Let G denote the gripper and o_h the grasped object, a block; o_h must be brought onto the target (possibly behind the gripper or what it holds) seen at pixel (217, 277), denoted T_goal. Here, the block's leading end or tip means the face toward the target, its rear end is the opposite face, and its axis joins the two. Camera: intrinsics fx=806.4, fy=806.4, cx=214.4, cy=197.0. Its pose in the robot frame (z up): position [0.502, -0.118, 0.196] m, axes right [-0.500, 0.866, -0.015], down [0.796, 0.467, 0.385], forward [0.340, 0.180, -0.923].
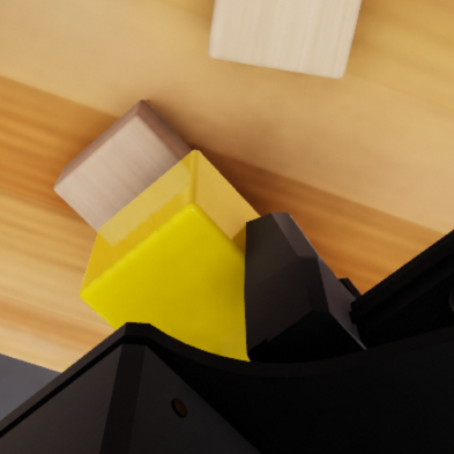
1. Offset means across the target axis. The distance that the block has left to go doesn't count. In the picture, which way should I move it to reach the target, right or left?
left
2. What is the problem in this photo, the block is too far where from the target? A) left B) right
B
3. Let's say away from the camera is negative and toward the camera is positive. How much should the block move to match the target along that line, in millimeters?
-8 mm
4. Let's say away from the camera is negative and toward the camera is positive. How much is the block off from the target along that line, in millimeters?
+8 mm
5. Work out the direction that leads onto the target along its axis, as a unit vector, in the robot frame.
[0.00, 0.00, -1.00]
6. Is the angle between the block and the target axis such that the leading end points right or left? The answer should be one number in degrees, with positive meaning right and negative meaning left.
-0.7
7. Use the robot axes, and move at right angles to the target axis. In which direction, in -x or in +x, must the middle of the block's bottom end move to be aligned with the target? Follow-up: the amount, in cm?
+x, 0.9 cm
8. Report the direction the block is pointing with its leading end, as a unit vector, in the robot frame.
[0.00, -0.02, -1.00]
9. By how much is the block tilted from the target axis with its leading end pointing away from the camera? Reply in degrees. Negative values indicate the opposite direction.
-0.5
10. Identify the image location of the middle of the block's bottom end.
(236, 281)
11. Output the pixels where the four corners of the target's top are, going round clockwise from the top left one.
(49, 189), (136, 112), (371, 359), (285, 418)
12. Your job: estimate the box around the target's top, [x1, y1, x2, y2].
[49, 112, 371, 418]
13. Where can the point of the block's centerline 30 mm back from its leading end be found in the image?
(240, 355)
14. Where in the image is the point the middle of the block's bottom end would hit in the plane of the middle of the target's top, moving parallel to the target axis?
(236, 250)
